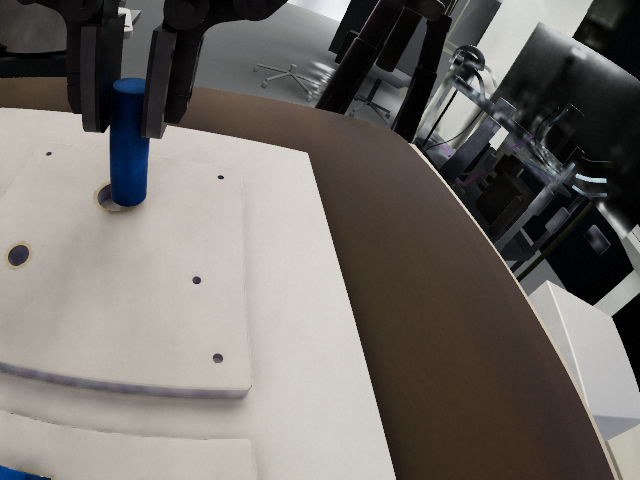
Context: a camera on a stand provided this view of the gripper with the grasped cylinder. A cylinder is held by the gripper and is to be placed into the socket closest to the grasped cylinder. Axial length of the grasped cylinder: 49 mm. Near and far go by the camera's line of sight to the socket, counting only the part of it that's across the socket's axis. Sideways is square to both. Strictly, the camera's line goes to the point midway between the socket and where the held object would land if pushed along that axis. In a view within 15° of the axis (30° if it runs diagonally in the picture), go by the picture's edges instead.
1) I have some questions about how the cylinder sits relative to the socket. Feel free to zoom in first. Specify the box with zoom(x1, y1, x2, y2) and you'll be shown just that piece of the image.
zoom(50, 70, 240, 260)
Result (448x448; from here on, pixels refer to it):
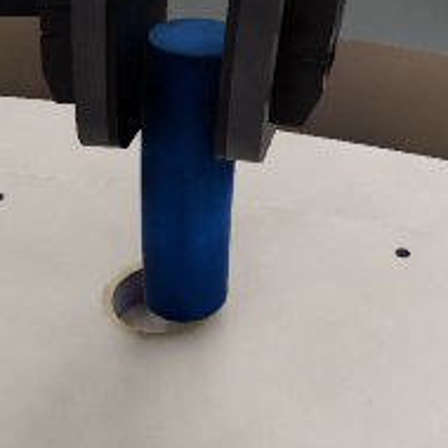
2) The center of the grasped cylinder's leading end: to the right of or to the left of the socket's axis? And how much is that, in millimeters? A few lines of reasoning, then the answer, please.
Leading end at (185, 294), socket at (159, 296)
Gap along the axis ≈ 0.6 mm
Pushed straight in, it lands at (185, 297)
Its miss has a component of 26.4 px right
Scale that way ≈ 5.33 px/mm
Offset = 26.4 / 5.33 = 5.0 mm
=> right, 5.0 mm
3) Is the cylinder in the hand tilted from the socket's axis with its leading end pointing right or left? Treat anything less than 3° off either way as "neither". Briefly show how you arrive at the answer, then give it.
Leading end at (185, 294)
30 mm back along its center line: (187, 148)
If it were straight, that would be at (190, 148)
The difference has a component of 2.5 px left
At about 6.16 px/mm, that's 2.5 / 6.16 = 0.4 mm
Its back end leans asin(0.4 / 30) = 1° that way, so its leading end points right
=> neither
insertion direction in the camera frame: [-0.37, 0.67, 0.65]
